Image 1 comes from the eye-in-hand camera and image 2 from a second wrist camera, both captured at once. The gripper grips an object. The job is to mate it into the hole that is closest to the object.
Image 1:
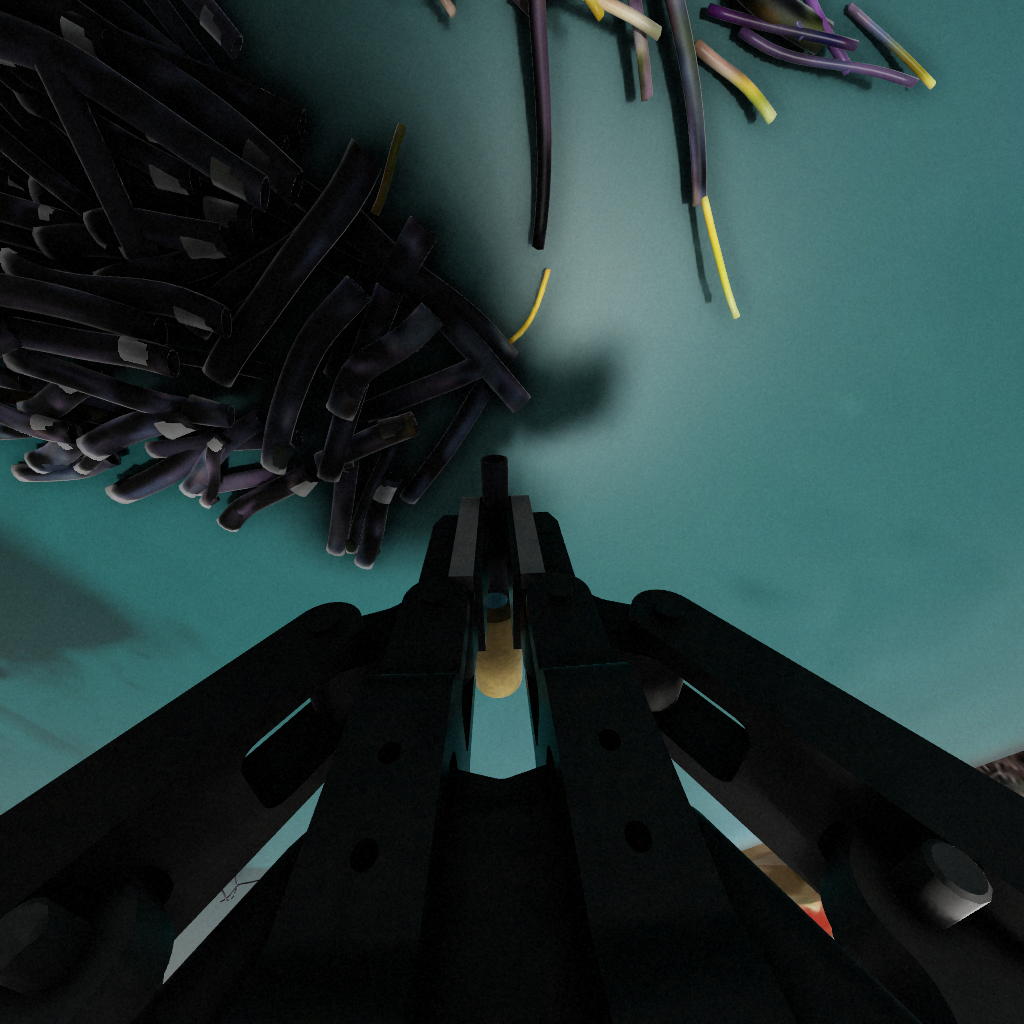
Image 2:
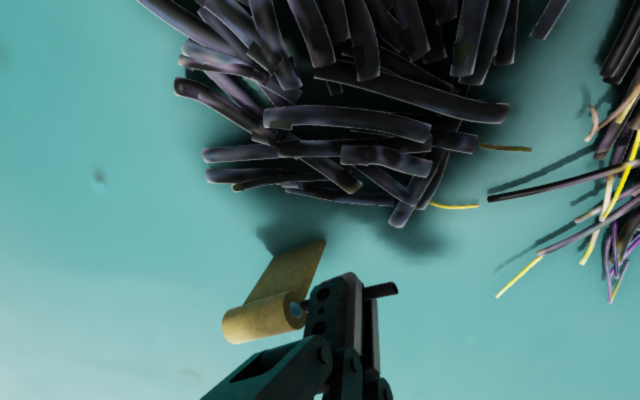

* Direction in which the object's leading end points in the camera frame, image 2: [-0.80, 0.31, 0.51]
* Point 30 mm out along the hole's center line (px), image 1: (490, 526)
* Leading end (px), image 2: (304, 306)
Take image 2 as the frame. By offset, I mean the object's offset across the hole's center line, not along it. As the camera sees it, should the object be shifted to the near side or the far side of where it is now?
the near side
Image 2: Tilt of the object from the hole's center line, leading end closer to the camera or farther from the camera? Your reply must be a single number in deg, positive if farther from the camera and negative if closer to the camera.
2
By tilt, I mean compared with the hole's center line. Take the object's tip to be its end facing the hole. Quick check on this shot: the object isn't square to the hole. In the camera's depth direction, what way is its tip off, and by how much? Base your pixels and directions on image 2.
Away from the camera, 2°
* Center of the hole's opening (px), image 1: (494, 600)
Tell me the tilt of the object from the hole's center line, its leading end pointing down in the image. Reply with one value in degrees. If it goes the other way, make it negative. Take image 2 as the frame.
-3
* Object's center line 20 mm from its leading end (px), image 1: (496, 542)
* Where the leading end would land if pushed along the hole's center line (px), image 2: (298, 307)
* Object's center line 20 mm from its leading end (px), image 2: (338, 299)
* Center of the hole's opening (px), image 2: (295, 309)
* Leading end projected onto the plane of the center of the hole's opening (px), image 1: (498, 595)
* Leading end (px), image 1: (498, 587)
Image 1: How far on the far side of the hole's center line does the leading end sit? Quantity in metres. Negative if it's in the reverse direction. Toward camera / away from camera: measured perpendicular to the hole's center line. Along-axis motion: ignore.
0.002
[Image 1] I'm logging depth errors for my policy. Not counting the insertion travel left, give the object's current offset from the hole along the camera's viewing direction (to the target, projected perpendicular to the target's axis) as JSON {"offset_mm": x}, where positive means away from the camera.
{"offset_mm": 2}
